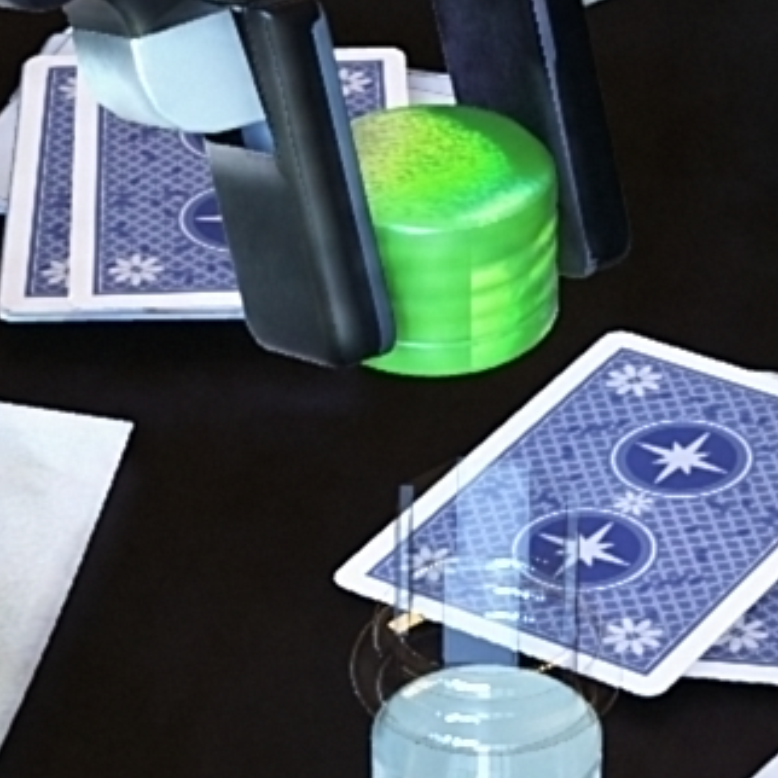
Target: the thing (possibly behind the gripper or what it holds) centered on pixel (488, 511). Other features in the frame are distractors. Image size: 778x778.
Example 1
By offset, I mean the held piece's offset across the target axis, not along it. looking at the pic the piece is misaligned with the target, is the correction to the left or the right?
to the right

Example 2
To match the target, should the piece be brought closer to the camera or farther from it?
Closer

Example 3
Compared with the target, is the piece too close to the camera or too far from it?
Too far
